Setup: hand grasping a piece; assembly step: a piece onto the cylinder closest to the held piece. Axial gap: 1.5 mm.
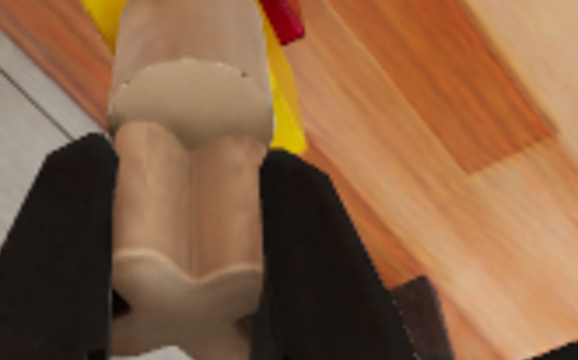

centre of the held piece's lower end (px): [181, 182]
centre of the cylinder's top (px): [190, 128]
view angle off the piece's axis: 49.1 deg
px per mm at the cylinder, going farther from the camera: 4.6
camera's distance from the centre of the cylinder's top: 14.6 cm
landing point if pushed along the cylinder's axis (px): [181, 175]
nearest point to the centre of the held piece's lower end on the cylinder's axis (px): [190, 134]
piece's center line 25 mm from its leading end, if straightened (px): [180, 308]
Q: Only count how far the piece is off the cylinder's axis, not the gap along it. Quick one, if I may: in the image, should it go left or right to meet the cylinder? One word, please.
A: right
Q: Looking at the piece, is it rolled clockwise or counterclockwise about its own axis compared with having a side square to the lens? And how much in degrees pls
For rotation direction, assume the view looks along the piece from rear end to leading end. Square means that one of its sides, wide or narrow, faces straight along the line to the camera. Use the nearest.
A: clockwise, 11.1 deg
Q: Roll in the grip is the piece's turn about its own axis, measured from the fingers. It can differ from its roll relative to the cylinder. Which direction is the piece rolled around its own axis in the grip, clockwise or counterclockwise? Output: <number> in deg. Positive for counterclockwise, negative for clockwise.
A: -7.6
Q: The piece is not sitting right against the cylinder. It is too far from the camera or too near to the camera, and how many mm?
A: Too far from the camera, by 10.6 mm.
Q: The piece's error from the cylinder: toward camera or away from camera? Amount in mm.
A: Away from camera, 10.6 mm.
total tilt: 4.7 deg
